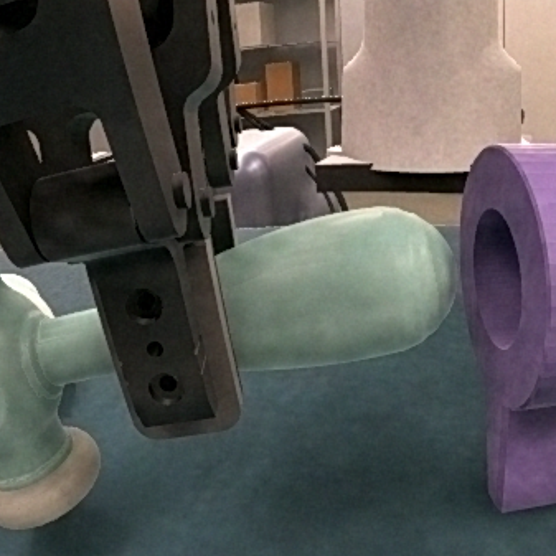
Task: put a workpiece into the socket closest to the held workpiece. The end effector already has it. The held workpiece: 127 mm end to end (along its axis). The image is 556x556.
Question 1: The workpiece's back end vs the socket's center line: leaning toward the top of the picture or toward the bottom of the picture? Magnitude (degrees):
5 degrees down
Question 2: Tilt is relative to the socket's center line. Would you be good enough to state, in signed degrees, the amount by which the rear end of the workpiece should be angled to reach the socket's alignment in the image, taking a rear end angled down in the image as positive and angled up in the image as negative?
-5°
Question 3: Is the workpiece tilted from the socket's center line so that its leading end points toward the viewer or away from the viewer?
toward
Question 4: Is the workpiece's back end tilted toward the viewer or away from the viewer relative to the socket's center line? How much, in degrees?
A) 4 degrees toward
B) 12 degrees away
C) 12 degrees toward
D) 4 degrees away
D
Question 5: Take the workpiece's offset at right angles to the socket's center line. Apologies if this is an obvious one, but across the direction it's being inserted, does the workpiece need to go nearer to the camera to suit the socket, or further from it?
further
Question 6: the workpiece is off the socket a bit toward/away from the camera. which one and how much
toward, 2.9 mm
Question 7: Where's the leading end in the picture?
x=455, y=266
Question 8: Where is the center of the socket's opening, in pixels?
x=495, y=278
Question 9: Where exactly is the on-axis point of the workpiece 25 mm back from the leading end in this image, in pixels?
x=337, y=287
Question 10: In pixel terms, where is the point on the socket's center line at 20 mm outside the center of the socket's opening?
x=405, y=286
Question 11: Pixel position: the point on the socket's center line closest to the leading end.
x=453, y=281
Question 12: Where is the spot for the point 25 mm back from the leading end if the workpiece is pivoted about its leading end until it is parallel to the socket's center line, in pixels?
x=336, y=277
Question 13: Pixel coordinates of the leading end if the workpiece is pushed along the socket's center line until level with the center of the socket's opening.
x=498, y=263
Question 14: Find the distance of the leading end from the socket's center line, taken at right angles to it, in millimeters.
4.4
